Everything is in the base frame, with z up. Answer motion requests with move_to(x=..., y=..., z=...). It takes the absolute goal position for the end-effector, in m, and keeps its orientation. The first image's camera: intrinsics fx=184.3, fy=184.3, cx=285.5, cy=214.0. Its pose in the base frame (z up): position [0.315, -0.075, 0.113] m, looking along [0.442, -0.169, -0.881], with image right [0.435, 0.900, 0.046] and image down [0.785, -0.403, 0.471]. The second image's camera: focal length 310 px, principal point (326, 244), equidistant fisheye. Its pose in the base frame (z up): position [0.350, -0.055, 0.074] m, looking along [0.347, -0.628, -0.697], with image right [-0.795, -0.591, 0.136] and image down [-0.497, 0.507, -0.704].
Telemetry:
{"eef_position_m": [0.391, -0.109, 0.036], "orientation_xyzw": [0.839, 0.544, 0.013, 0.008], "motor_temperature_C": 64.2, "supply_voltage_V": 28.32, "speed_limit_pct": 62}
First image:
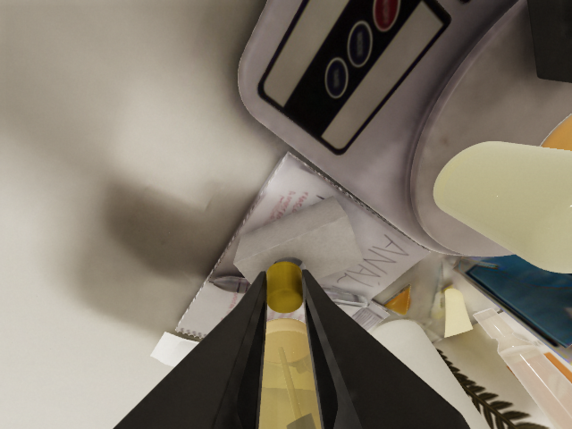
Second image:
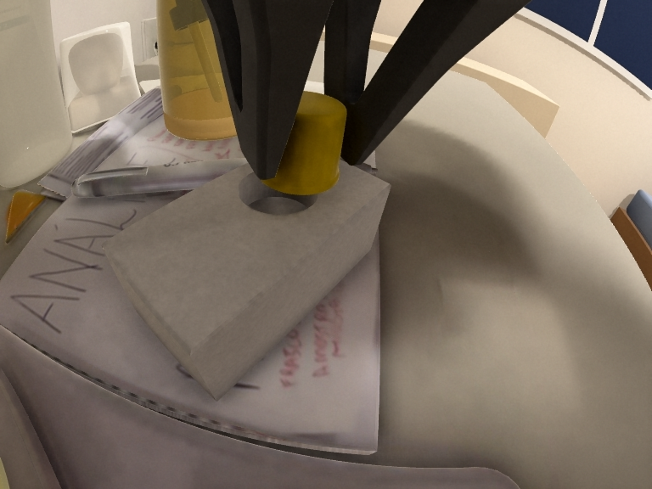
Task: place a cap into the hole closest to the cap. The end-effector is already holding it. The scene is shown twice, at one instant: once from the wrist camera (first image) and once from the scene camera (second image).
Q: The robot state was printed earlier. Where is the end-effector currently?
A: [0.391, -0.109, 0.036]
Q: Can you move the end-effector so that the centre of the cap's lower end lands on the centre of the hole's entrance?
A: move_to(x=0.397, y=-0.108, z=0.028)
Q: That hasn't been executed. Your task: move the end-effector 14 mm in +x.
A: move_to(x=0.405, y=-0.109, z=0.036)
